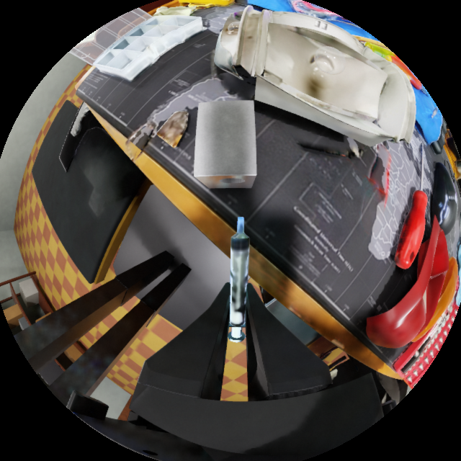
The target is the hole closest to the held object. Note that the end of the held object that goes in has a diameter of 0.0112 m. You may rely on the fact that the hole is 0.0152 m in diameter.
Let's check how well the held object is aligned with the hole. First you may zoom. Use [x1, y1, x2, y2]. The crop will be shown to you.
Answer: [170, 150, 320, 300]
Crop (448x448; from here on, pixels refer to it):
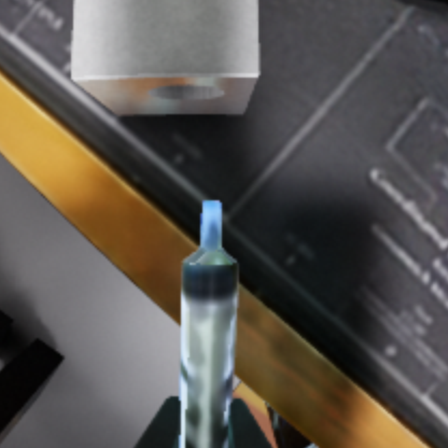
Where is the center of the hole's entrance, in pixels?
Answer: x=186, y=93
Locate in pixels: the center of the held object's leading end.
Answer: x=211, y=200
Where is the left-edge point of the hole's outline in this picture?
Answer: x=147, y=93
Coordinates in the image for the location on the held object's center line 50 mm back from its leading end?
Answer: x=204, y=434
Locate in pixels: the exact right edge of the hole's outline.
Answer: x=224, y=93
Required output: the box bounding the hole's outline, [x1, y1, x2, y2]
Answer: [147, 84, 224, 100]
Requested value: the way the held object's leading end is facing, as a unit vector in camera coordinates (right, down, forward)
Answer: [0.02, -0.99, -0.10]
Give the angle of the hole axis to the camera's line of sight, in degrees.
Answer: 78°
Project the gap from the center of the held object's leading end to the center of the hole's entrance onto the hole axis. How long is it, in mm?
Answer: 21 mm
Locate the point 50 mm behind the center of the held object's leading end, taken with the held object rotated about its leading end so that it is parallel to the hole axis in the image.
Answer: x=207, y=434
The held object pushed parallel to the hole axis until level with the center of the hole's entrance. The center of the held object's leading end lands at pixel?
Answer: x=212, y=92
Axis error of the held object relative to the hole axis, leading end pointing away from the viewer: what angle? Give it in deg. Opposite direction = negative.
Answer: 0
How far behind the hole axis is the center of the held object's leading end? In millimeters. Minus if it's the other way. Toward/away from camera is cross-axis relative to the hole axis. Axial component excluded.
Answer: 0
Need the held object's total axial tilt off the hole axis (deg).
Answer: 1°
